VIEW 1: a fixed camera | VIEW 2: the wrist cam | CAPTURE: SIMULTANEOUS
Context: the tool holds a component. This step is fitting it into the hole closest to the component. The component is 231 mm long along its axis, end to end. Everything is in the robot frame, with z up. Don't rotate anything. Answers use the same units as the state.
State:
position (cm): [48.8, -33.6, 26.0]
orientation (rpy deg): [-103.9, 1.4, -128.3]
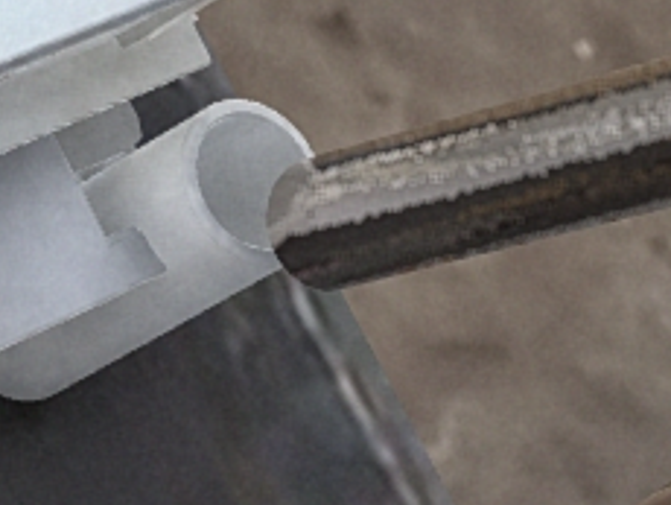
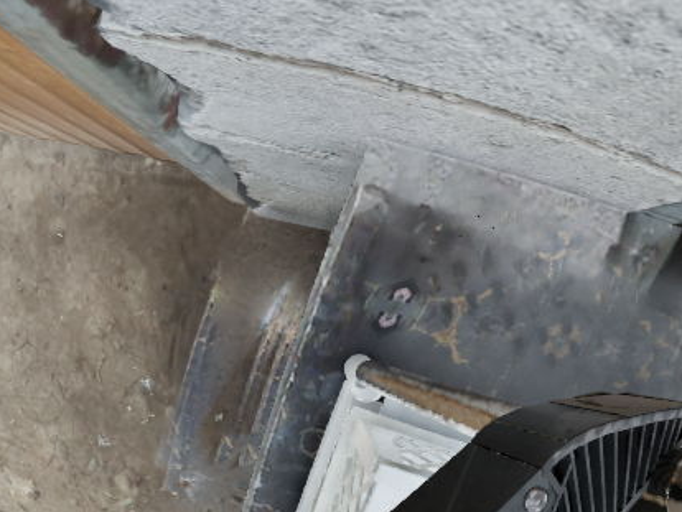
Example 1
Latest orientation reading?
[-103.9, 1.4, -128.3]
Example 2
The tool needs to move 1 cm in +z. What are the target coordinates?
[48.8, -33.6, 27.0]
